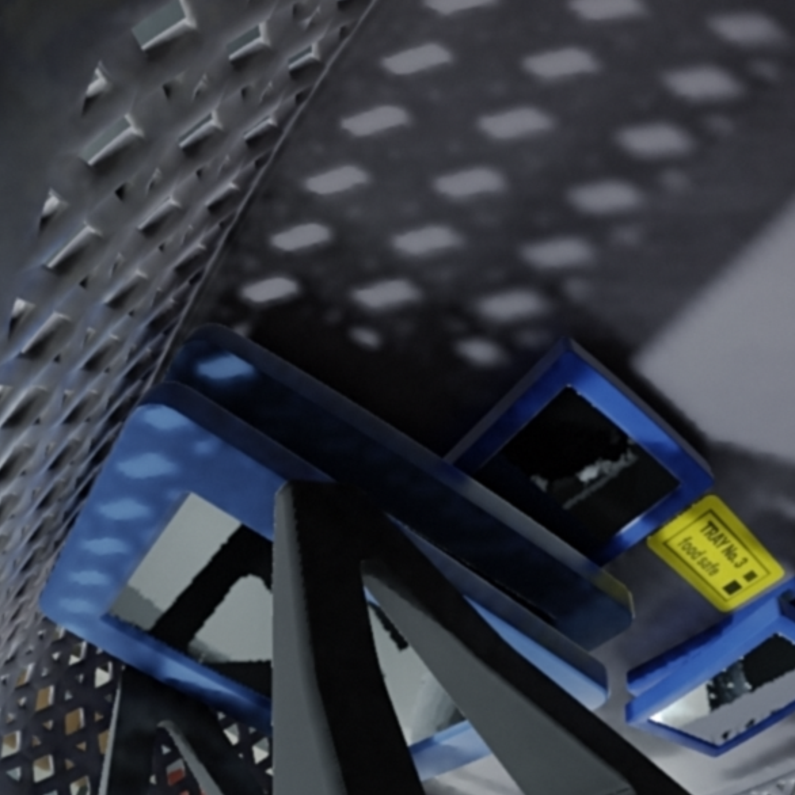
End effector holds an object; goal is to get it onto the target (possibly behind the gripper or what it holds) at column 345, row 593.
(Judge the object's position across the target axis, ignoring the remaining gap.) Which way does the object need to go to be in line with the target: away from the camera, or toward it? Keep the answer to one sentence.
It needs to go toward the camera.
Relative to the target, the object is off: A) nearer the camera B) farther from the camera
B
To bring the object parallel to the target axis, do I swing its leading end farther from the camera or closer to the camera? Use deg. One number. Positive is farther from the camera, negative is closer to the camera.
0
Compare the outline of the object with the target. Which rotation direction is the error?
Clockwise
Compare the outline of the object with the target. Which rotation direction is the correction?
Counterclockwise
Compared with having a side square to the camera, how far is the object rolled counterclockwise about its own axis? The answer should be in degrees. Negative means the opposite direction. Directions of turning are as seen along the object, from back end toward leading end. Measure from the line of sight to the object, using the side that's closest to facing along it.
-26
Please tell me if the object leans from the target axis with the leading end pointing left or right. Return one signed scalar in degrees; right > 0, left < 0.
-1
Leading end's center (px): (314, 633)
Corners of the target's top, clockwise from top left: (185, 327), (645, 621), (432, 741), (82, 563)
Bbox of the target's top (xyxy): [82, 327, 645, 741]
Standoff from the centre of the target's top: 9.3 mm
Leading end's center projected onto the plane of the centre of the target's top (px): (323, 600)
